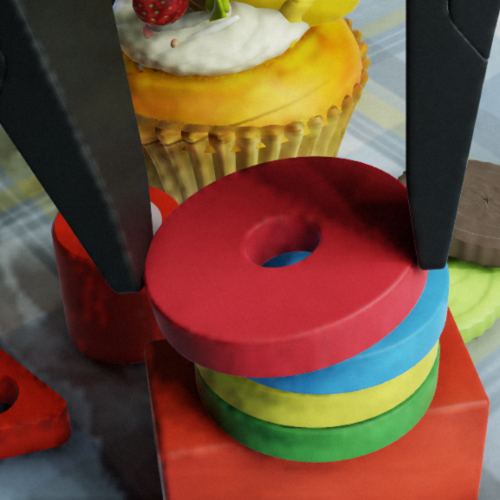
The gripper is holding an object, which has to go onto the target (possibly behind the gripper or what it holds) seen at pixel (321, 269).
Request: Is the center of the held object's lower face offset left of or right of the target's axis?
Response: Left
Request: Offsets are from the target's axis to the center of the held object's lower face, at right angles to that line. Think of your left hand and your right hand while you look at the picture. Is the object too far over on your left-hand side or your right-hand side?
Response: It's too far over on the left-hand side.
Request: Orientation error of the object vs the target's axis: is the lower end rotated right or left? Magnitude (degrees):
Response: 11 degrees right
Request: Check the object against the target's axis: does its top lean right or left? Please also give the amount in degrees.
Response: 11 degrees left
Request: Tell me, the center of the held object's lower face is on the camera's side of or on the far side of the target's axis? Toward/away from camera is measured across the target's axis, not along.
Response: Camera's side
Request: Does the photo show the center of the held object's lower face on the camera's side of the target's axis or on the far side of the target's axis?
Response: Camera's side
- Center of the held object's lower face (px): [291, 278]
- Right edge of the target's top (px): [450, 268]
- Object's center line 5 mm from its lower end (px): [285, 254]
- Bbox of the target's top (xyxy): [191, 191, 450, 361]
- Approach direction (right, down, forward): [-0.02, 0.78, 0.62]
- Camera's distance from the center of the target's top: 21.4 cm
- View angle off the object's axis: 50 degrees
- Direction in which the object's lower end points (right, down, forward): [0.17, 0.77, 0.62]
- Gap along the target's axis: 9.5 mm
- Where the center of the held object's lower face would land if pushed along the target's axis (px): [292, 322]
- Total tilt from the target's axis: 11 degrees
